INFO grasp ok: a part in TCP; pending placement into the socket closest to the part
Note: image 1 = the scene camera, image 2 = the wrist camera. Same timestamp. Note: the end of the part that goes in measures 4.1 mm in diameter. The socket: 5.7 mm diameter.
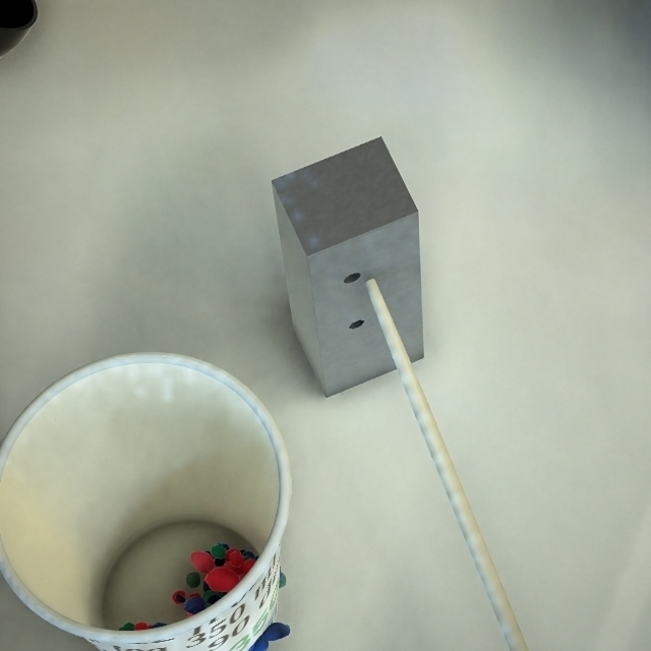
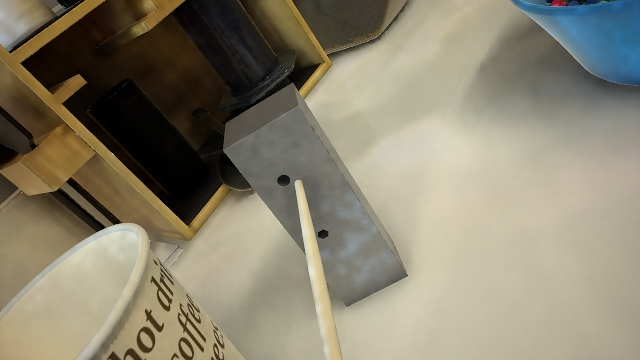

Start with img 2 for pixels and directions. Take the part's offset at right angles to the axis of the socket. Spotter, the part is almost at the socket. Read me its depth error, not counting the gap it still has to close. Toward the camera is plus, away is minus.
-1 mm

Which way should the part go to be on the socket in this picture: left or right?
left

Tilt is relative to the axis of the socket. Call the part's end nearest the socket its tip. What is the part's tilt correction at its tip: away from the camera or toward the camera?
The tip needs 8° away from the camera.

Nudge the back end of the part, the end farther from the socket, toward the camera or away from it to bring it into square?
Toward the camera
